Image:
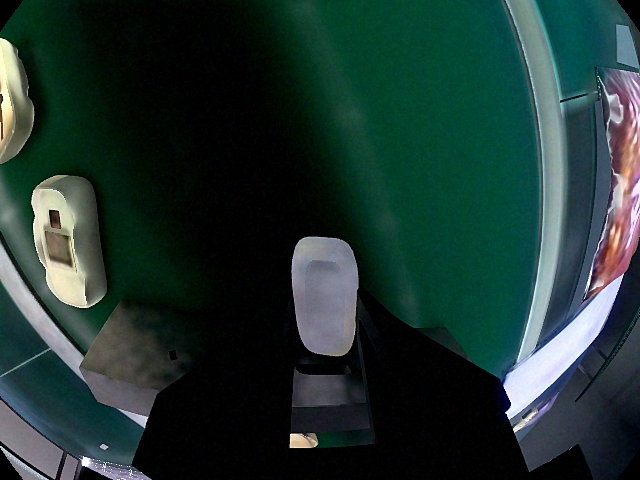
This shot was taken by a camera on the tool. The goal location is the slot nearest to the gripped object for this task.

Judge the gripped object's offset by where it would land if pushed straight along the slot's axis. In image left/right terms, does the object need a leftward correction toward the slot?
No
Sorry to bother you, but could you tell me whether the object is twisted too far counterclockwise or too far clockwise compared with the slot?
Clockwise
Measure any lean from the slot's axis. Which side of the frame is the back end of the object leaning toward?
Left
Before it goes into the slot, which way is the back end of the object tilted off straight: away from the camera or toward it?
The back end is tilted 12° toward the camera.
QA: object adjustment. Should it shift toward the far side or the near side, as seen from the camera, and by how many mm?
Near side, 5.6 mm
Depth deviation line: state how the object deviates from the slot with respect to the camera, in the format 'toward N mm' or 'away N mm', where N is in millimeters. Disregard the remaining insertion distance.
away 5.6 mm
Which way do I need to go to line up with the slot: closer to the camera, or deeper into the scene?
Closer to the camera.
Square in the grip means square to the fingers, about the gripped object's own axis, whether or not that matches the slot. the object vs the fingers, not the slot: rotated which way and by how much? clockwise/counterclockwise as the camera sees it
clockwise, 13°
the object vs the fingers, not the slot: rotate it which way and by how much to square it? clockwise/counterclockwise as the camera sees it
counterclockwise, 13°
